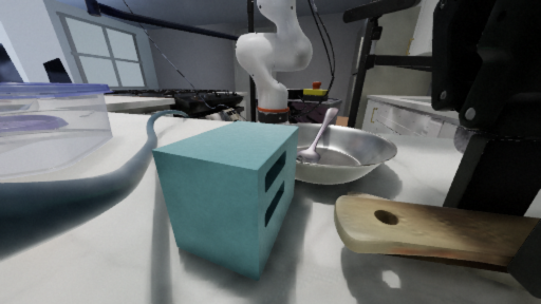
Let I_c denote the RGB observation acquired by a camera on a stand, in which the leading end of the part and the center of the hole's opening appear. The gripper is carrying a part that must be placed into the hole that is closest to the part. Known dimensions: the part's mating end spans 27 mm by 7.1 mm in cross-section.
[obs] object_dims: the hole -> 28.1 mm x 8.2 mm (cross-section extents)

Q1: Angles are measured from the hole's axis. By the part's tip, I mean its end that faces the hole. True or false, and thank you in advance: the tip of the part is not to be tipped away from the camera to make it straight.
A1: False

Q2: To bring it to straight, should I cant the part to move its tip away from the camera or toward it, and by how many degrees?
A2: Tip away from the camera, 5°

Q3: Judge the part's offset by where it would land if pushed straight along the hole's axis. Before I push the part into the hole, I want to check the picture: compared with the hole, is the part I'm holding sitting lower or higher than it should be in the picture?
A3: lower

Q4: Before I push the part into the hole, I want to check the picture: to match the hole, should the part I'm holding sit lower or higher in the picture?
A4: higher

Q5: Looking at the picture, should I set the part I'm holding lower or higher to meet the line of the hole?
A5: higher

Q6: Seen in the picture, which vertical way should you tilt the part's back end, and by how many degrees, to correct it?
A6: Down, 6°

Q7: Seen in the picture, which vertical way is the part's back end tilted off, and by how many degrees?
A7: Up, 6°
